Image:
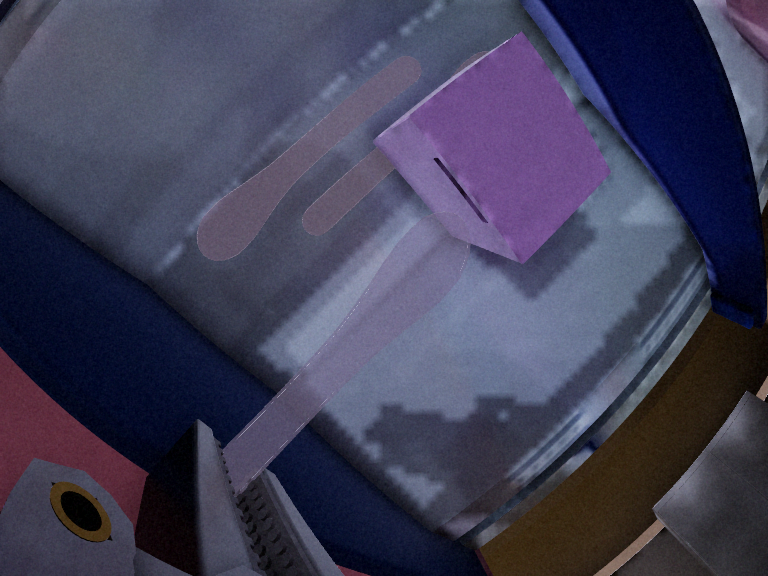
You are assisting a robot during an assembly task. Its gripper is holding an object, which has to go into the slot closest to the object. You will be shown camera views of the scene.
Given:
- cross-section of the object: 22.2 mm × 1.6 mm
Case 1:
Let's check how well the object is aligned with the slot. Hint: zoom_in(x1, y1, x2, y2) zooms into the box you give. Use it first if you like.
zoom_in(180, 10, 590, 420)
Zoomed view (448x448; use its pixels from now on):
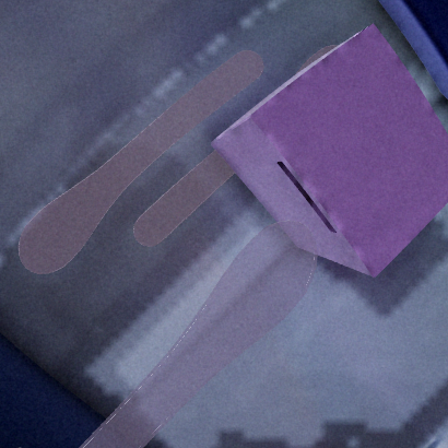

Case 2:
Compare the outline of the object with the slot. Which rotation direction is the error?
Clockwise

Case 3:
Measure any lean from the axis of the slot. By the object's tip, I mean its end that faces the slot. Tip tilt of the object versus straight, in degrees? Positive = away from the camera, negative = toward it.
+18°

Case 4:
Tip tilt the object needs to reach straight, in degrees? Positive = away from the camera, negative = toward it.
-18°
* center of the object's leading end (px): (311, 234)
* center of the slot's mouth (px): (307, 197)
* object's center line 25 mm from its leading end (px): (250, 301)
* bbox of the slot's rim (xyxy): [276, 161, 337, 233]
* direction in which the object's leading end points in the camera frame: [0.66, -0.70, 0.27]
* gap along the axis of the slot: 6 mm
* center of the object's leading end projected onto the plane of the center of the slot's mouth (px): (328, 218)
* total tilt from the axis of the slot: 19°
